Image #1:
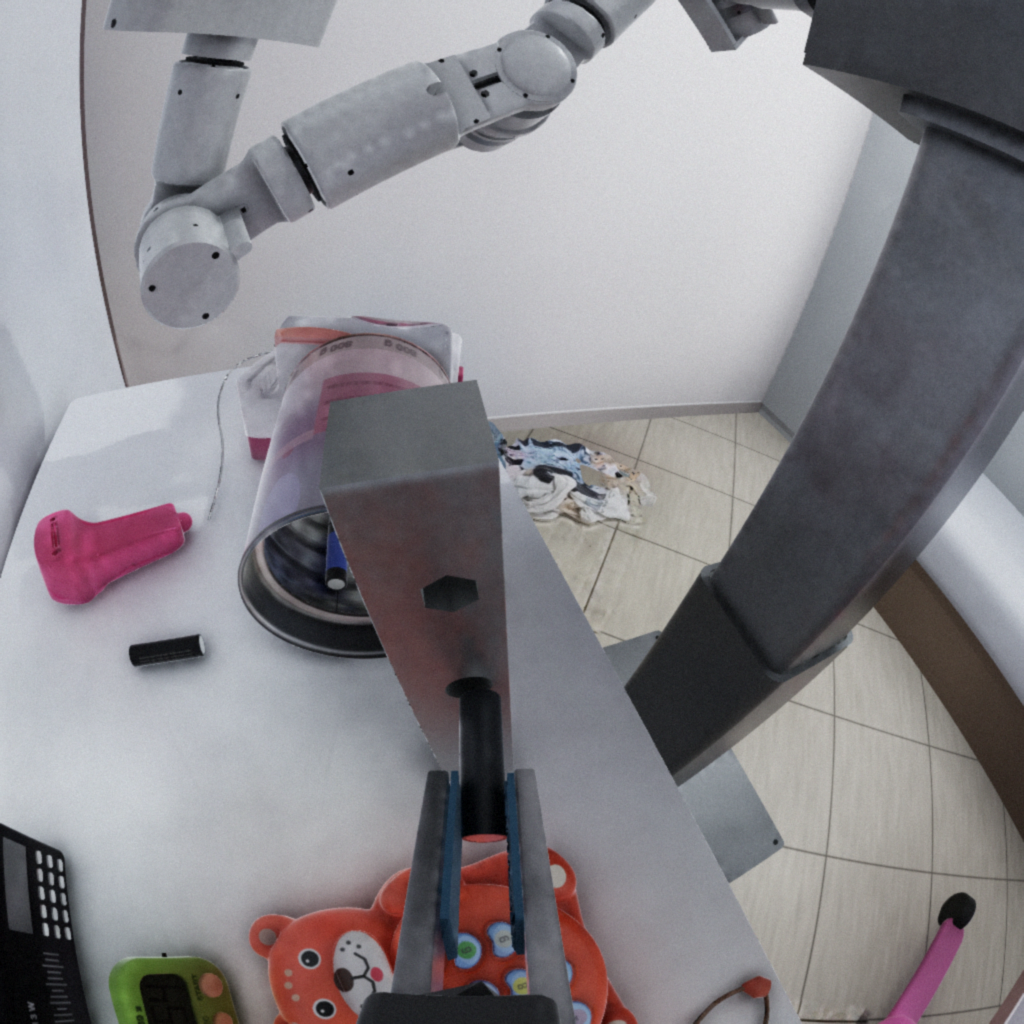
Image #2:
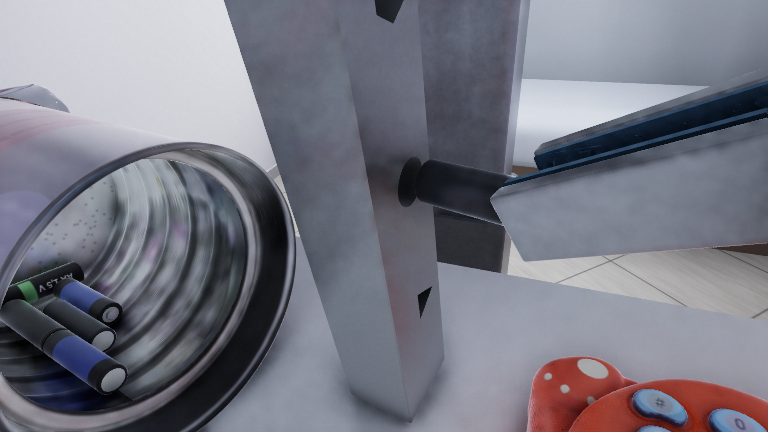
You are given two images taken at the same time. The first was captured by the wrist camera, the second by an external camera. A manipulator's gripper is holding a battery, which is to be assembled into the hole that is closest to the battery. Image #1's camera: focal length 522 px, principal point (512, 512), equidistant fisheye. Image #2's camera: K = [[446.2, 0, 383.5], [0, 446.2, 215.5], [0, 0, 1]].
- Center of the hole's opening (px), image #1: (469, 687)
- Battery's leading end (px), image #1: (480, 694)
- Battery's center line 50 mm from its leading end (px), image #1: (484, 837)
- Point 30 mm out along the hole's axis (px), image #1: (483, 769)
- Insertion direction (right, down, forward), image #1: [-0.19, -0.70, 0.68]
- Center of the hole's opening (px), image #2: (410, 182)
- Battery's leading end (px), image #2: (423, 179)
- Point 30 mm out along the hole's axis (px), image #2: (503, 201)
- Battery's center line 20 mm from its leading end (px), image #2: (479, 193)
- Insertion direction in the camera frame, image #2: [-0.86, -0.22, 0.46]
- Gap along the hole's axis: 2.9 mm
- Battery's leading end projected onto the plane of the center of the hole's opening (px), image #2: (415, 178)
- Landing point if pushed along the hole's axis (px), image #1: (478, 687)

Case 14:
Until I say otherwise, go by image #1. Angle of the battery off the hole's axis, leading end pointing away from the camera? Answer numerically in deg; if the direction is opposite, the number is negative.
3

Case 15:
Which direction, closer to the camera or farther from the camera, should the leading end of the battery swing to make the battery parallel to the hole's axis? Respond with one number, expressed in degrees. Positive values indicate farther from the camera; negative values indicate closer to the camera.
-3

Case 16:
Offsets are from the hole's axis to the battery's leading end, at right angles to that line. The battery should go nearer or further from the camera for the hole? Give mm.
Nearer, 0.6 mm.

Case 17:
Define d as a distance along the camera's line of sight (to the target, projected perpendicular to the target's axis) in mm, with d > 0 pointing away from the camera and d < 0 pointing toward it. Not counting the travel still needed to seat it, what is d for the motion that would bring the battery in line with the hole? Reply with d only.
-0.6

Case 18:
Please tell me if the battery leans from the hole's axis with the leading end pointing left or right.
Right

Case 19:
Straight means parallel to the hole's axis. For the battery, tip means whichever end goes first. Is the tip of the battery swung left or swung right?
It's swung right.

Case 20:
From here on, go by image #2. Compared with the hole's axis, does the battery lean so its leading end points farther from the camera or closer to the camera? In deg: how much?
Farther, 8°
